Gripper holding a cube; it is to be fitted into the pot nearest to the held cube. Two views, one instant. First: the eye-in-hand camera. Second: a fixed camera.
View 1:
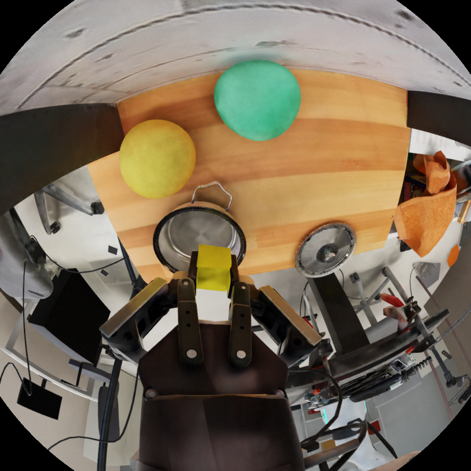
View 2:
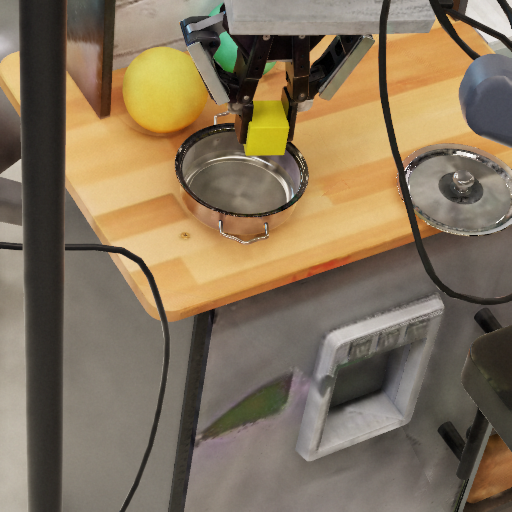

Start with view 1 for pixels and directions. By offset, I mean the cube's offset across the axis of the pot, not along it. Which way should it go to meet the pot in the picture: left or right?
Left
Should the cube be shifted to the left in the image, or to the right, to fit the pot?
It should be shifted to the left.
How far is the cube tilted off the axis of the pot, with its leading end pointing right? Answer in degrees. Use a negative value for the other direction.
0
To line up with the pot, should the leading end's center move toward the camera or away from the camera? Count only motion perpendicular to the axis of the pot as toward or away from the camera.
Away
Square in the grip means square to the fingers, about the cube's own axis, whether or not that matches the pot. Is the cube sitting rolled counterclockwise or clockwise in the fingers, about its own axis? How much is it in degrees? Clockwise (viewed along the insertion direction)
Clockwise, 3 degrees
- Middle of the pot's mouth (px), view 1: [198, 249]
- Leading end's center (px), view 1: [212, 257]
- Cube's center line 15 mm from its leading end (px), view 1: [212, 268]
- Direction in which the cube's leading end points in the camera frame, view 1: [-0.07, -0.59, 0.80]
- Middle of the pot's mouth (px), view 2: [242, 168]
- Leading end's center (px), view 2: [262, 142]
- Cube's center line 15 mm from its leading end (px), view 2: [264, 127]
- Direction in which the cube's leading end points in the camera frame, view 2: [-0.12, 0.67, 0.73]
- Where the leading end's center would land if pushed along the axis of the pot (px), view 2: [259, 160]
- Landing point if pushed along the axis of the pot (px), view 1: [213, 245]
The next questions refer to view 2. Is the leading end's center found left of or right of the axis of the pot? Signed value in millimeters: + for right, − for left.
11.5
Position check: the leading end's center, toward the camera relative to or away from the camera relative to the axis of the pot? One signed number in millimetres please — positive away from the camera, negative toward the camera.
11.6
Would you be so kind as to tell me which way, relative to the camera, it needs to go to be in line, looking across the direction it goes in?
Toward the camera
